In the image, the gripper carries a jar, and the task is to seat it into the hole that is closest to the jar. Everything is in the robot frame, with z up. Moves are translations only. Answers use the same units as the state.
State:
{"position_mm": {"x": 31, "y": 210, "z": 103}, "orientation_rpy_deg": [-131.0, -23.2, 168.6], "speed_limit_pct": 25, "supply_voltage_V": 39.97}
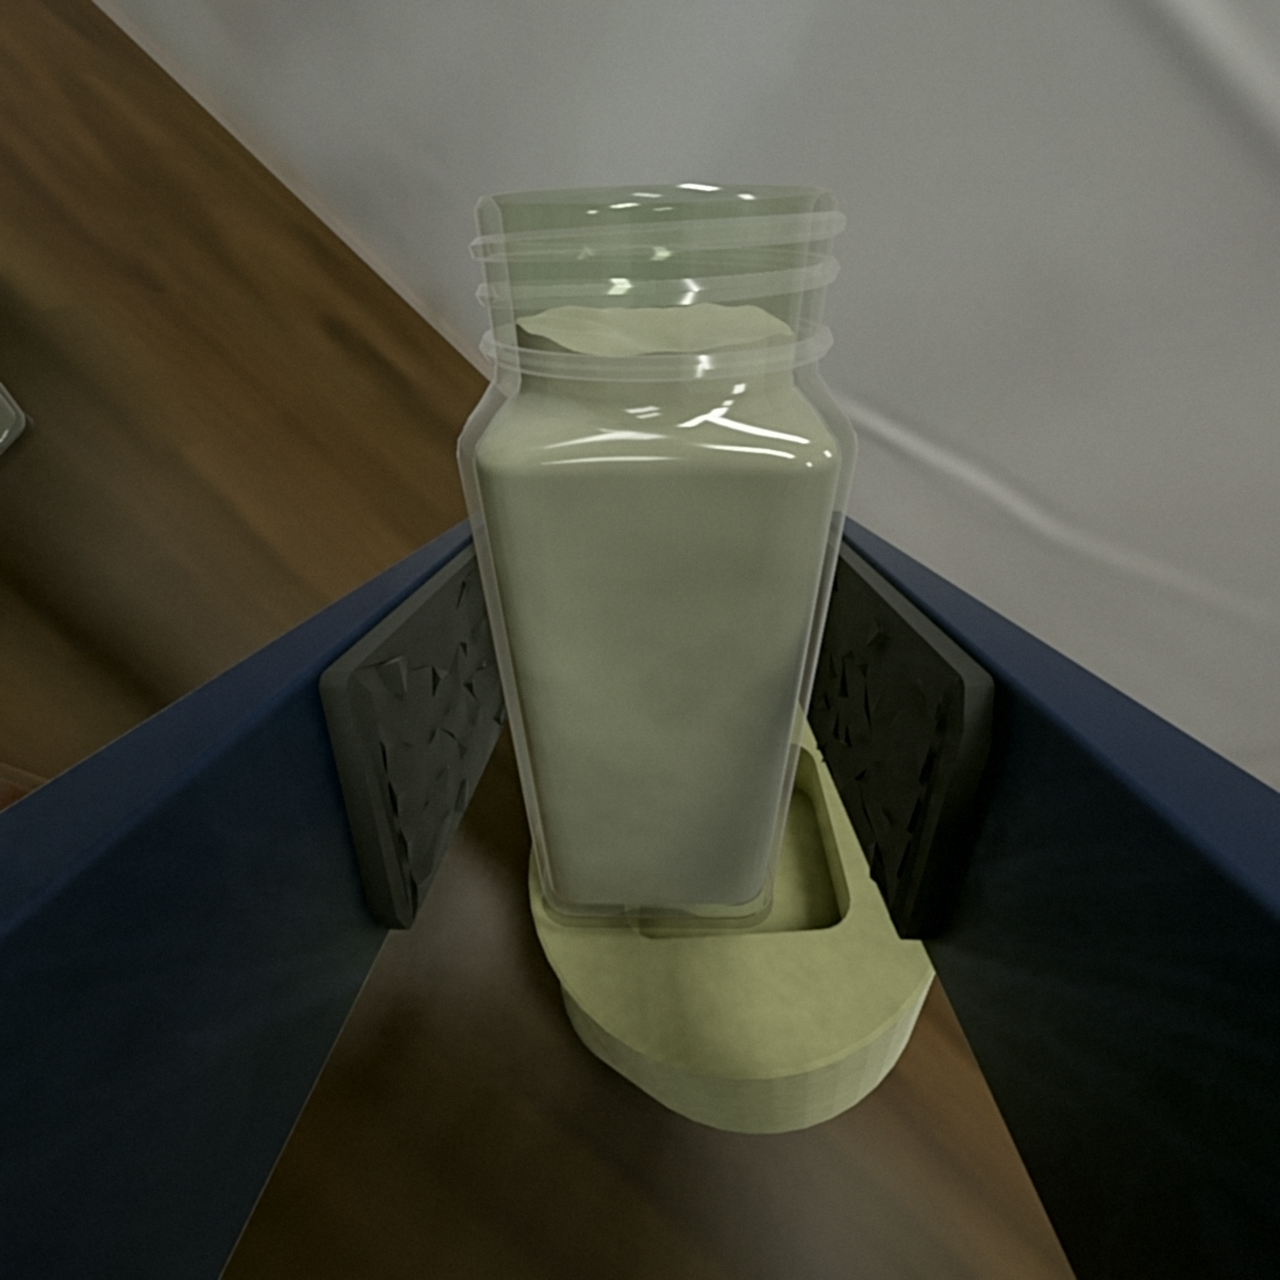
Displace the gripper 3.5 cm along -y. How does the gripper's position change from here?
{"x": 0, "y": -35, "z": 0}
